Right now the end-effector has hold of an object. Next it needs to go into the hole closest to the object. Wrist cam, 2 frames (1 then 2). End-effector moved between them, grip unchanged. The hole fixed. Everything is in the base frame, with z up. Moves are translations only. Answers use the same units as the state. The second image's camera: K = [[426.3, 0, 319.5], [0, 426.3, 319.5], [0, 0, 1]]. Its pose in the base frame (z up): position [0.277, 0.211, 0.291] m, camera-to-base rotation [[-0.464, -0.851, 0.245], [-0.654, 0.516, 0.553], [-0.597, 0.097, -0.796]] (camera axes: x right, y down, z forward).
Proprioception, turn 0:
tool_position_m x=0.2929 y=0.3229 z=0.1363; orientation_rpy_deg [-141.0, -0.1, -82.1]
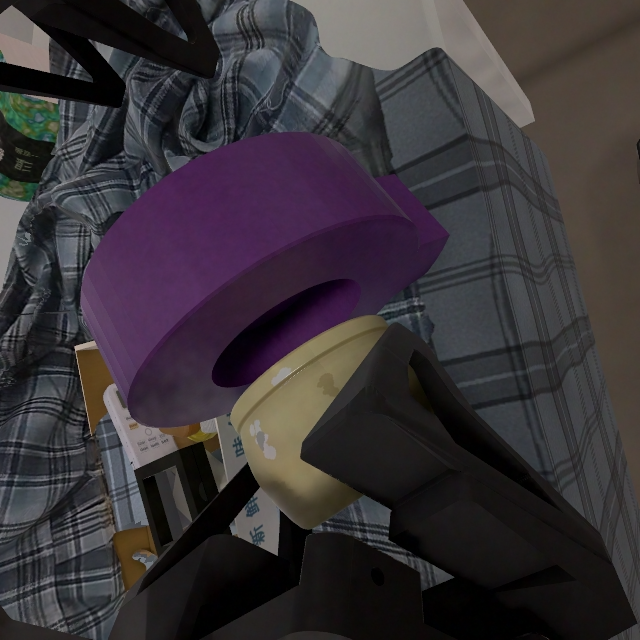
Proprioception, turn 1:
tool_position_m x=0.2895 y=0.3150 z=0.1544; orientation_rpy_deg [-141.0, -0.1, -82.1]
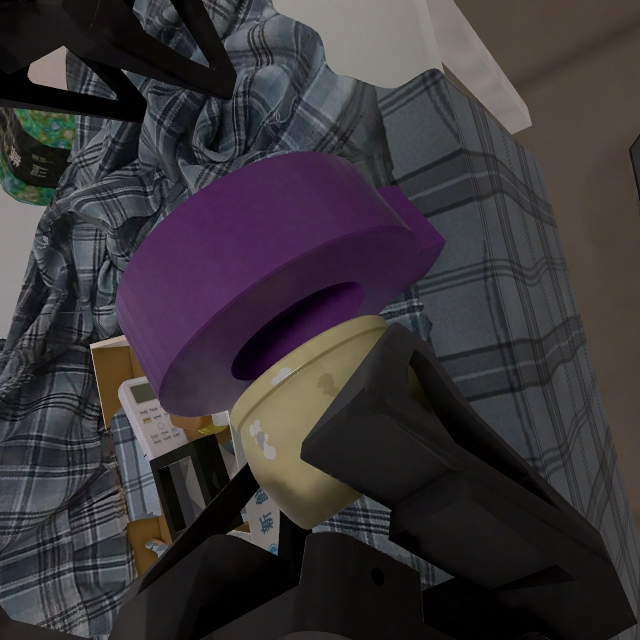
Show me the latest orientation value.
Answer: [-141.0, -0.1, -82.1]

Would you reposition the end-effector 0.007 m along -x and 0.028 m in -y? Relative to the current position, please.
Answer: x=-0.0070 y=-0.0280 z=0.0000

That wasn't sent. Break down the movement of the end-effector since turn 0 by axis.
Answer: x=-0.0034 y=-0.0079 z=0.0181
